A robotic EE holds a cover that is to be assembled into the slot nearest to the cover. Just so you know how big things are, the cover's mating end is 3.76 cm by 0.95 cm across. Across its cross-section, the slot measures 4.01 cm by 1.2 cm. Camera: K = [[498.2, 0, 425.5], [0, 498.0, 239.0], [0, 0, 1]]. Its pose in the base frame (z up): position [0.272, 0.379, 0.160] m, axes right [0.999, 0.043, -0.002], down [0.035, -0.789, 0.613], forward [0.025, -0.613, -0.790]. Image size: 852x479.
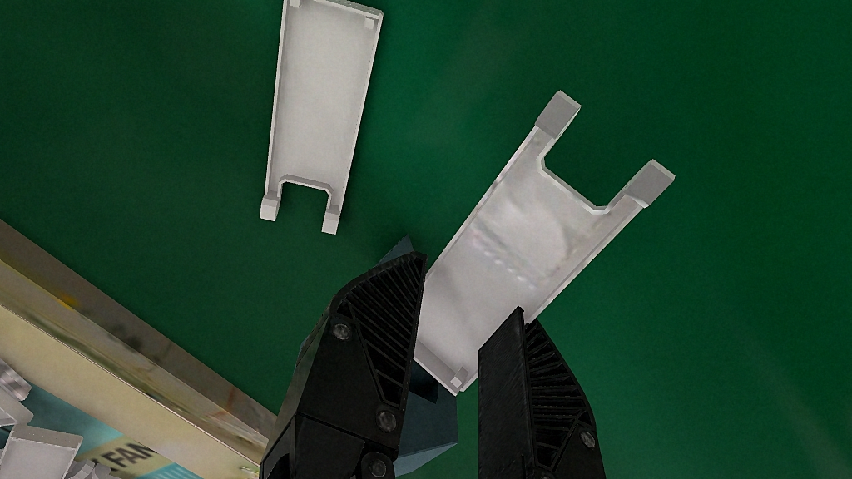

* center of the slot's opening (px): [399, 372]
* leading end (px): [425, 358]
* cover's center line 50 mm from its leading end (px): [498, 271]
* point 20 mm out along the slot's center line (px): [432, 346]
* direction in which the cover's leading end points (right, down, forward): [-0.48, 0.70, 0.53]
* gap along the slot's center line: 11.8 mm
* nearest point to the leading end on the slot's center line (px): [418, 357]
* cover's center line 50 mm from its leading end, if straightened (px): [520, 284]
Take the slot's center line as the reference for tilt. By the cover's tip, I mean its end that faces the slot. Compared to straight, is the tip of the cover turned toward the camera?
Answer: No
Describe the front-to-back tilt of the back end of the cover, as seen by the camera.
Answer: Leaning toward the camera
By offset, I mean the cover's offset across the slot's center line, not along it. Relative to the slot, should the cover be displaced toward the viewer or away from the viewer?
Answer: Toward the viewer
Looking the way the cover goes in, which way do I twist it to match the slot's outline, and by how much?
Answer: Counterclockwise, 30°
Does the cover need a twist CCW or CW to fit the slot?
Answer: It needs a 30° twist CCW.
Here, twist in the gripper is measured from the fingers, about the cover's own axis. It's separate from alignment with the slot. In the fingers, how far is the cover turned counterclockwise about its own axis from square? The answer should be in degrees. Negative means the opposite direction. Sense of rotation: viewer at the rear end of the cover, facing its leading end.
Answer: -25
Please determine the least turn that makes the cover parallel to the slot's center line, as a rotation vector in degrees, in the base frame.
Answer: [1, 0, -11]
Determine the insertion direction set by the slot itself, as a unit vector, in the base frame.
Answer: [-0.60, -0.80, 0.00]
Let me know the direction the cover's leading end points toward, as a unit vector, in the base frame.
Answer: [-0.45, -0.89, 0.01]
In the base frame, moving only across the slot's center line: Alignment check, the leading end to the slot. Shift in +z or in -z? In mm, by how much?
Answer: +z, 1.4 mm
